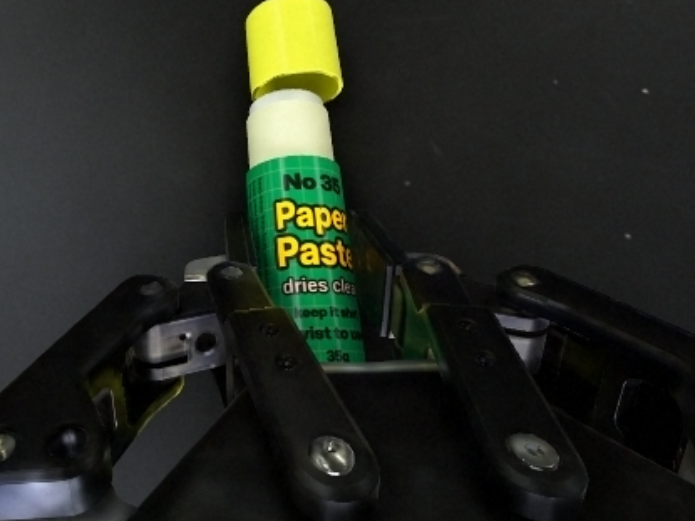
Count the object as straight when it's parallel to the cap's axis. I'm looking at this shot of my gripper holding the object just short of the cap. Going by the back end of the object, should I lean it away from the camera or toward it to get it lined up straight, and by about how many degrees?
Away from the camera, 4°

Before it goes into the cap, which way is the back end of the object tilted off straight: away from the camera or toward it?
The back end is tilted 4° toward the camera.

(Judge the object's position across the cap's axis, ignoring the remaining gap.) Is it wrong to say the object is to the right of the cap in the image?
Yes
